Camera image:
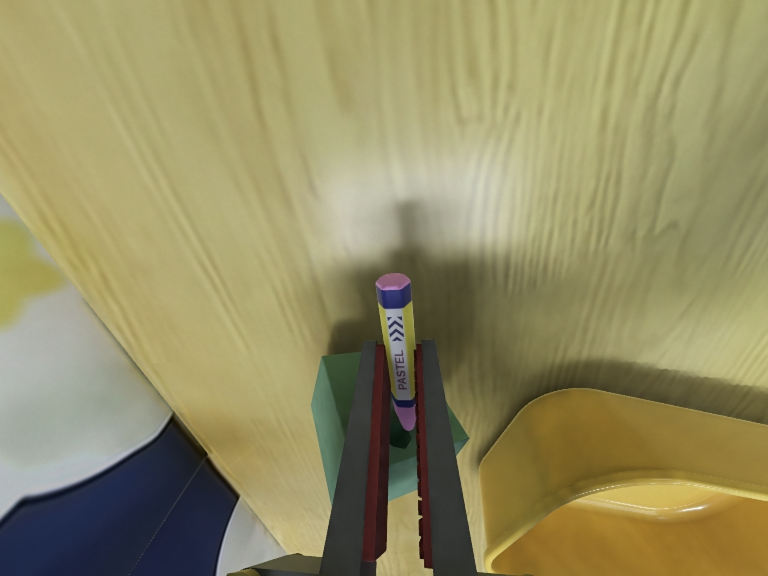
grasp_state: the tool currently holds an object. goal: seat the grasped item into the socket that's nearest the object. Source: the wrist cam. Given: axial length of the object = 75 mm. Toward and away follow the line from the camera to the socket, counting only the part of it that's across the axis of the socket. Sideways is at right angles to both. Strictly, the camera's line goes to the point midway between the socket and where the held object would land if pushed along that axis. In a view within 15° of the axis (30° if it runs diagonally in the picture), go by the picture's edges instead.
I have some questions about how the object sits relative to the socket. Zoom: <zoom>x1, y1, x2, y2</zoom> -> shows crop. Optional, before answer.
<zoom>340, 340, 480, 480</zoom>
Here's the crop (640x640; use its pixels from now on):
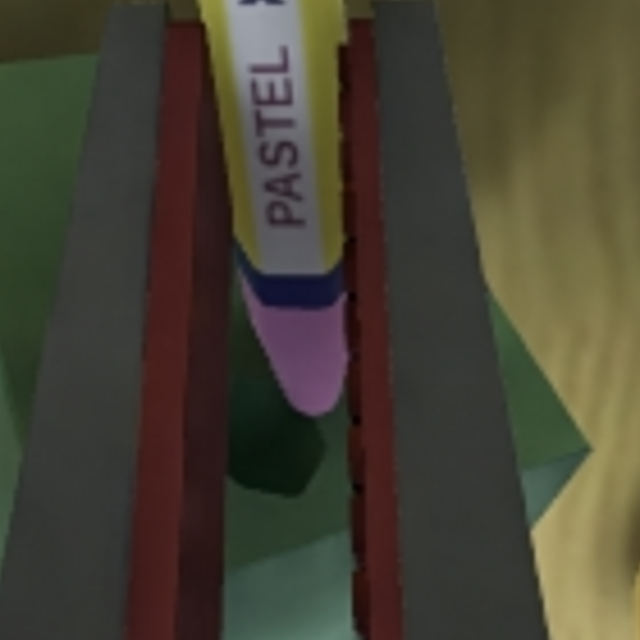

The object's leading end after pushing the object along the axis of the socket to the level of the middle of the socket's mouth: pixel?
[303, 412]

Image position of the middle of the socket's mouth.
[267, 434]

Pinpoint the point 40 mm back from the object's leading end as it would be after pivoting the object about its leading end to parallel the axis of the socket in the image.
[463, 116]

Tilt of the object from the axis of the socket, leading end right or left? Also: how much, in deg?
Right, 20 deg

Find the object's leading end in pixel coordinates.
[313, 393]

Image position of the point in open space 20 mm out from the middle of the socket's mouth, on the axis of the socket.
[332, 310]

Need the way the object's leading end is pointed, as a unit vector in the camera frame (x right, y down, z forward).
[0.11, 0.88, 0.47]

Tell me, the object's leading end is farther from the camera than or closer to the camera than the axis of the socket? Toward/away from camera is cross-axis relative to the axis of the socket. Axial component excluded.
Farther

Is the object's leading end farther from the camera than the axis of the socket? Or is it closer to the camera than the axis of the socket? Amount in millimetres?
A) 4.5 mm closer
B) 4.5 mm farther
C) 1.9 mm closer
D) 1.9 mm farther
B
